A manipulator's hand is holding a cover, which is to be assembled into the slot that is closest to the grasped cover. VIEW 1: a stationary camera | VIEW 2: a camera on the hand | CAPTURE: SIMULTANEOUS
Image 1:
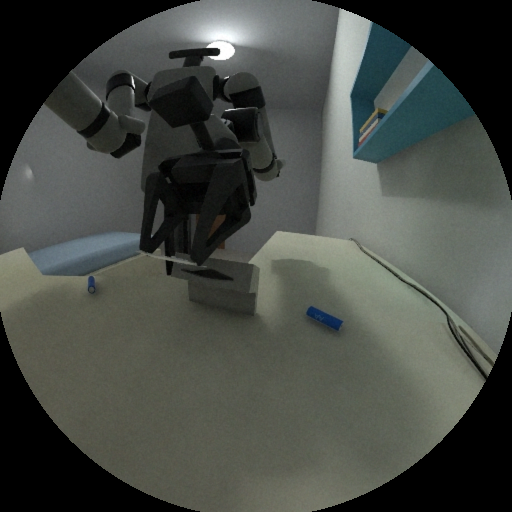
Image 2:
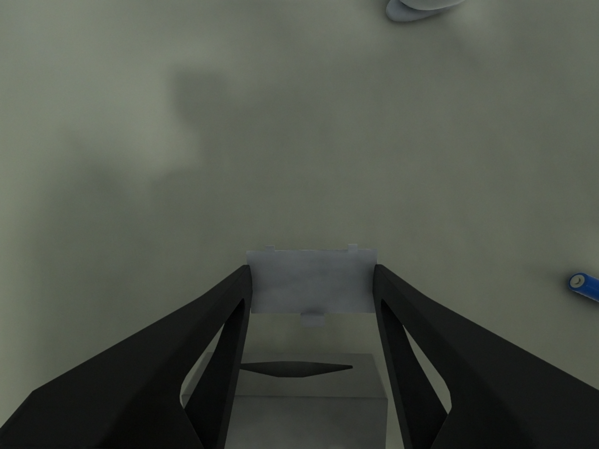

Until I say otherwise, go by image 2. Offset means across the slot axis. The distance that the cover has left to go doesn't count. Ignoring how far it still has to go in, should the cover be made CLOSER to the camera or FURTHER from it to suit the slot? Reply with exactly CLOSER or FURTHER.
FURTHER
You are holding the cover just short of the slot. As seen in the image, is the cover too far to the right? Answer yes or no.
Yes
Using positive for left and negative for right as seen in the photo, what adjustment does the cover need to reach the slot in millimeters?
+11 mm
